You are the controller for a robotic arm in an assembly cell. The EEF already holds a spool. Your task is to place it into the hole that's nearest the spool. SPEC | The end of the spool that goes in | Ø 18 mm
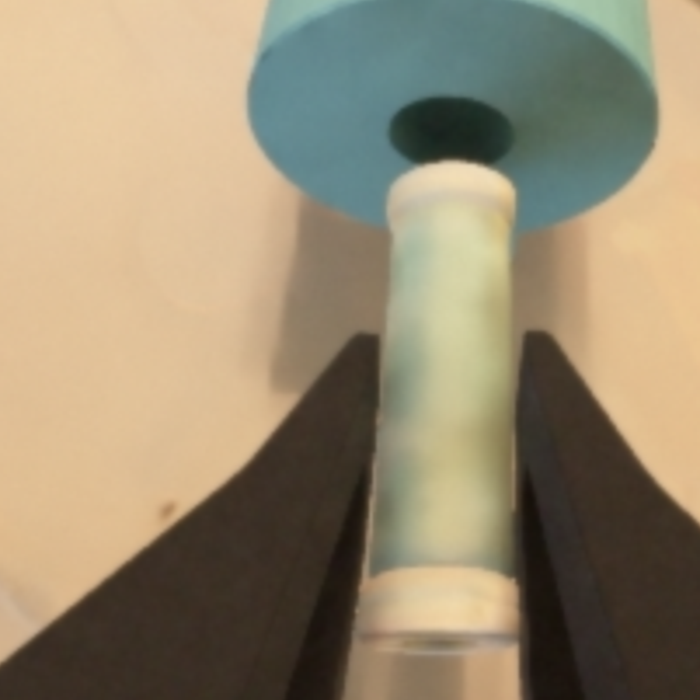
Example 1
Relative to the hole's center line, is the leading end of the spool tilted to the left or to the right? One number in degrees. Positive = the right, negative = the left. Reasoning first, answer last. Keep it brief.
Leading end at [451, 192]
50 mm back along its center line: [441, 575]
If it were straight, that would be at [430, 572]
The difference has a component of 11.5 px to the right
At about 9.03 px/mm, that's 11.5 / 9.03 = 1.3 mm
Its tail end leans asin(1.3 / 50) = 1° that way, so its leading end points to the left
Final answer: -1
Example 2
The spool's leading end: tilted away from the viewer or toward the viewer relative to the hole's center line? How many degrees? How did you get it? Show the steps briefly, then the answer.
If it were straight, the spool would be seen about 57° from end-on
It's seen about 58° from end-on
Its tail end leans 58 - 57 = 1° away from the viewer, so its leading end points toward the viewer
Final answer: Toward, 1°
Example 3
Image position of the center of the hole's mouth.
[451, 135]
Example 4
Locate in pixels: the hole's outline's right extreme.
[514, 139]
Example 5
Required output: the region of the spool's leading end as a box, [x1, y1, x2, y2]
[388, 157, 514, 223]
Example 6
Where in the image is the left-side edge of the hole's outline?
[387, 132]
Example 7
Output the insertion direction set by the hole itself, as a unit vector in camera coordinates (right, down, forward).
[0.05, -0.80, 0.60]
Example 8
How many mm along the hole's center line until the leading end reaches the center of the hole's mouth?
10.3 mm
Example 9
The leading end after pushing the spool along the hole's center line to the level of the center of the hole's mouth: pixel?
[455, 134]
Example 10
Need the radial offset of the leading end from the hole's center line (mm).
0.7 mm
